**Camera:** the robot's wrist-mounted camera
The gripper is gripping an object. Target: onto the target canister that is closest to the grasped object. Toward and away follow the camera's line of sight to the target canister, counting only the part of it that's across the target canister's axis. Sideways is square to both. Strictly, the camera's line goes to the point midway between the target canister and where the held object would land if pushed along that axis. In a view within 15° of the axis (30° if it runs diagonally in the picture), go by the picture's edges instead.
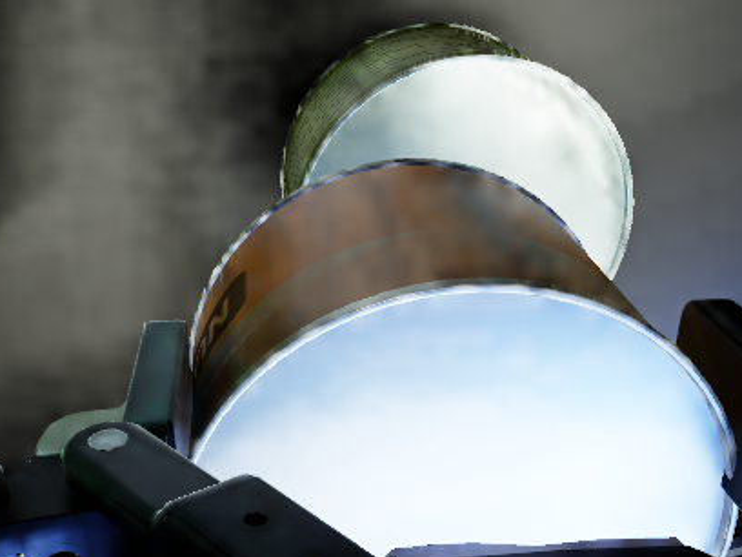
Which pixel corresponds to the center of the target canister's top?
[460, 233]
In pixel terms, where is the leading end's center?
[393, 363]
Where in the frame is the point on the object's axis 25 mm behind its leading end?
[412, 423]
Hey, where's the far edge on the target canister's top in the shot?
[522, 367]
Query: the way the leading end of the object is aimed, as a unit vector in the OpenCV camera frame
[0.02, -0.52, 0.86]
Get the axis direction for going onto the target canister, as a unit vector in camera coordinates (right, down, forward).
[0.02, -0.50, 0.87]
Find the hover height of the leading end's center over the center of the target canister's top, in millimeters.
56
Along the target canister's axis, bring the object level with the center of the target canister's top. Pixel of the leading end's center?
[361, 270]
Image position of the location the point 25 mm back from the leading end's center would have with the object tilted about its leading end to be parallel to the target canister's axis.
[413, 421]
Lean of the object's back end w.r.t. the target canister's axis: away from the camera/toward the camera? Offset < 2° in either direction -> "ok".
ok
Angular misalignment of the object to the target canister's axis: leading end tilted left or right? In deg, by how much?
1° right
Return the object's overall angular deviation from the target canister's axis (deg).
1
